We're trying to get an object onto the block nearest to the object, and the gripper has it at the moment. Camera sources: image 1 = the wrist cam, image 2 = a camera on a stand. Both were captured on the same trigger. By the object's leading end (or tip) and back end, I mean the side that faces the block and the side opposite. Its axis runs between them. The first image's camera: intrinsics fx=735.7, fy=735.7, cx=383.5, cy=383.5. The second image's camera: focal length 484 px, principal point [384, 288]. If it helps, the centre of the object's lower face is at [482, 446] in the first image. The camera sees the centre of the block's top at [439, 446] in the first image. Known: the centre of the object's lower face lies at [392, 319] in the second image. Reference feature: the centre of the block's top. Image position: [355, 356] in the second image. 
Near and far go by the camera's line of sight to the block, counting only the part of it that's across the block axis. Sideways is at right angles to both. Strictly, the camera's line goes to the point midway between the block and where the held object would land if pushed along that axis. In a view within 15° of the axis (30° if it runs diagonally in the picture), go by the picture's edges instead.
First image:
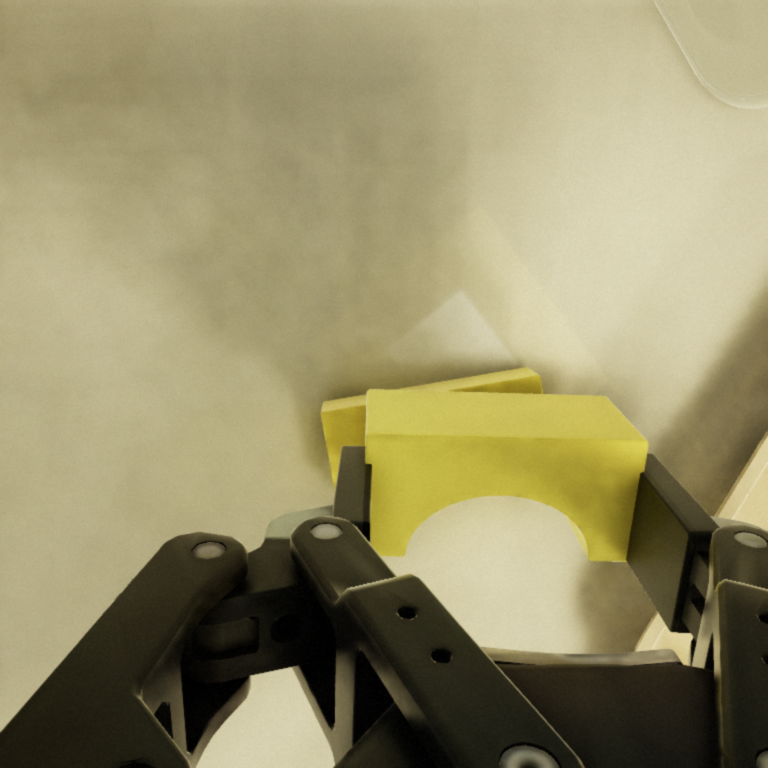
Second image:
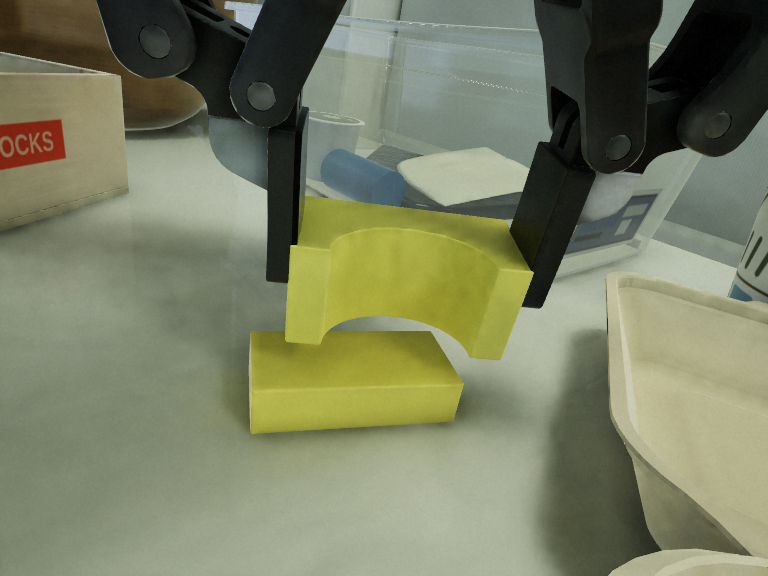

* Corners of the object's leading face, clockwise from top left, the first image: [366, 388], [607, 395], [592, 501], [363, 495]
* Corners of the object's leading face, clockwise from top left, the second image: [296, 281], [479, 300], [501, 361], [284, 342]
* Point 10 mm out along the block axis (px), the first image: [443, 456]
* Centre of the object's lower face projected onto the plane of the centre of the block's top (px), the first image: [475, 434]

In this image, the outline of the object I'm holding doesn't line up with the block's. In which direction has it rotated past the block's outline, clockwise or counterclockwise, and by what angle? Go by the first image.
Clockwise, 11°.
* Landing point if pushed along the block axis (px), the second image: [386, 352]

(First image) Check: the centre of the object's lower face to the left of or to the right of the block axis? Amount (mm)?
Right, 10.0 mm

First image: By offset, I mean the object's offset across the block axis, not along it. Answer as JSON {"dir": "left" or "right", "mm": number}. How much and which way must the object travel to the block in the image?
{"dir": "left", "mm": 10.0}
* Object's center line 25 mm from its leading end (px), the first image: [499, 491]
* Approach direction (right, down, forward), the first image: [-0.04, -0.18, 0.98]
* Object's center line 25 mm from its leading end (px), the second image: [407, 245]
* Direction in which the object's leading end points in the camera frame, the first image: [-0.02, -0.31, 0.95]

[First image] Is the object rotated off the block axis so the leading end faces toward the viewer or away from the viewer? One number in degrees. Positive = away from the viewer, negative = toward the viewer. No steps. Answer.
-6

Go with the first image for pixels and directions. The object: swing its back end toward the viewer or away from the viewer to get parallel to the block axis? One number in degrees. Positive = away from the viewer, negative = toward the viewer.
-6
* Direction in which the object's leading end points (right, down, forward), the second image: [-0.15, 0.82, 0.55]
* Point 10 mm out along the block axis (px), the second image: [359, 327]
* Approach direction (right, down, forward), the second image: [-0.16, 0.89, 0.43]

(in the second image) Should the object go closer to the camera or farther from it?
Closer
